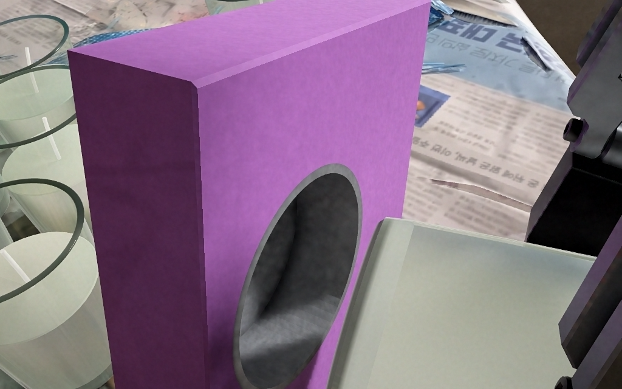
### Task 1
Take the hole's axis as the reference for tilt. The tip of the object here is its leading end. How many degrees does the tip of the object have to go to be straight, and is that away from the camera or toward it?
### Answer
15°, away from the camera
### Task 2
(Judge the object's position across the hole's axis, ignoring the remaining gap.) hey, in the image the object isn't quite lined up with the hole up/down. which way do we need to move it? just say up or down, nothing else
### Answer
up
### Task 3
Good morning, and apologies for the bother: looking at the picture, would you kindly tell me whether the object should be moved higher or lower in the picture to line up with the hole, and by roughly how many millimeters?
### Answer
Higher, by 3.2 mm
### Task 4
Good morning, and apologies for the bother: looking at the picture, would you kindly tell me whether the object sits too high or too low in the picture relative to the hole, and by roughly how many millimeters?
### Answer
Too low, by 3.2 mm
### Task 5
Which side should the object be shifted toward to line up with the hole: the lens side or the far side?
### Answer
the lens side
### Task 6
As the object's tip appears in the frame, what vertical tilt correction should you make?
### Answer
Tip tilted up
